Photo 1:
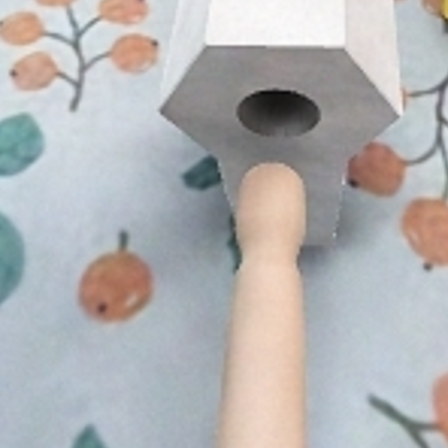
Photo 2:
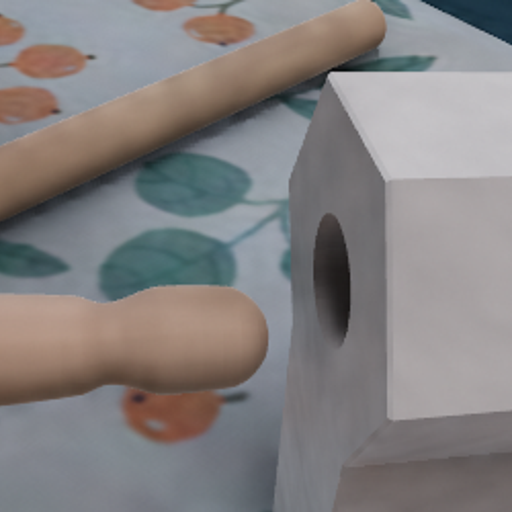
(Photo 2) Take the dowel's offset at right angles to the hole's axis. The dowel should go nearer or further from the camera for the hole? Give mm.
Nearer, 7 mm.
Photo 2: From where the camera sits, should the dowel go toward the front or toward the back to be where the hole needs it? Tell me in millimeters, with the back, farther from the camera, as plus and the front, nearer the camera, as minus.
-7 mm
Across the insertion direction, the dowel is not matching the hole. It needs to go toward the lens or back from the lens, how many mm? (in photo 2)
Toward the lens, 7 mm.
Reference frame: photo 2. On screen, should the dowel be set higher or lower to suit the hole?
higher
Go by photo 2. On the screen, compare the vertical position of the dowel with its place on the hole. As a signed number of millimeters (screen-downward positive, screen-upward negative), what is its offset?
+7 mm
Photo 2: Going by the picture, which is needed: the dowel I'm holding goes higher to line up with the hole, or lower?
higher
